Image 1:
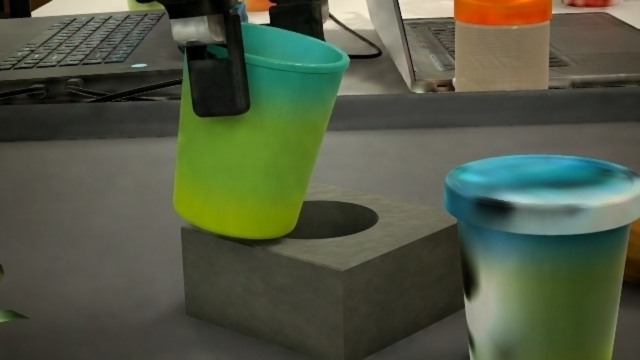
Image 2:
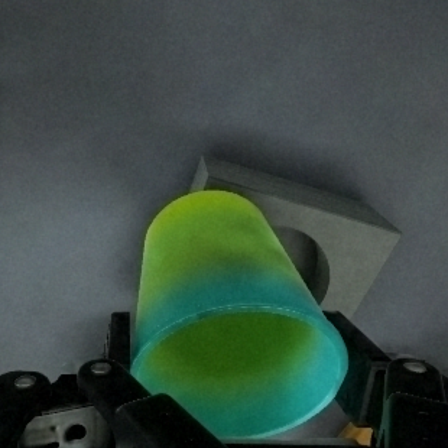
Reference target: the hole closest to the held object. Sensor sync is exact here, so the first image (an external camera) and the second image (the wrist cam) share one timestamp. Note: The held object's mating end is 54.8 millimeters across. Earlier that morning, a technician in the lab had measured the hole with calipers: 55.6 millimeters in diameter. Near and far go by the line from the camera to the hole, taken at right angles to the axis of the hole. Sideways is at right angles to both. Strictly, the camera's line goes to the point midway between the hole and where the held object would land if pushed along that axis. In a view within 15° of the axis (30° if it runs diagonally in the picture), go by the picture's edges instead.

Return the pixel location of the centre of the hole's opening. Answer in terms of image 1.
[313, 218]
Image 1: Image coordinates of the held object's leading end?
[233, 216]
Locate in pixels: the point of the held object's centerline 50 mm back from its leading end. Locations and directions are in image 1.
[256, 101]
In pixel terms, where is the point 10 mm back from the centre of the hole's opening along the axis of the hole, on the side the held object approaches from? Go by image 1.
[313, 196]
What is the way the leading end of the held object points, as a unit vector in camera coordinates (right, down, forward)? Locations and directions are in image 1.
[-0.20, 0.93, 0.30]
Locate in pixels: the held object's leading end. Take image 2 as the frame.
[205, 242]
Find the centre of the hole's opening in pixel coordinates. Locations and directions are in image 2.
[266, 283]
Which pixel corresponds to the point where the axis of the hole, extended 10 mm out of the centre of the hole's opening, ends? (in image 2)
[270, 294]
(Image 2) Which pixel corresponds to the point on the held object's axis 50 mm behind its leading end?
[223, 326]
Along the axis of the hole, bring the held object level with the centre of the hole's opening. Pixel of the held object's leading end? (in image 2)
[204, 236]
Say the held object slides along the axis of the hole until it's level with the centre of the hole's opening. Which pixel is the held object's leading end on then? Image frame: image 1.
[234, 233]
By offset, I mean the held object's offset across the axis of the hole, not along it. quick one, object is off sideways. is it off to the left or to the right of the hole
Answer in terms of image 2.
to the left
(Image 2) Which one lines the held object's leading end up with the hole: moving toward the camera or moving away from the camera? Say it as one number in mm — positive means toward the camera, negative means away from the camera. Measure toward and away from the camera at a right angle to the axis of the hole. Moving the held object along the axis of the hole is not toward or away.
-31
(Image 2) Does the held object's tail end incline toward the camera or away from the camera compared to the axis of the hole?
Away
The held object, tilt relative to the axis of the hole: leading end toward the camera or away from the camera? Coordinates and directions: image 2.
Toward
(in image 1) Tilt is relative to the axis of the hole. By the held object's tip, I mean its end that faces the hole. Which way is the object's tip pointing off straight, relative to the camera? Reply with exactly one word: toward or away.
away
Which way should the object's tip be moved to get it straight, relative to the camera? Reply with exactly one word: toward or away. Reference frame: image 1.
toward
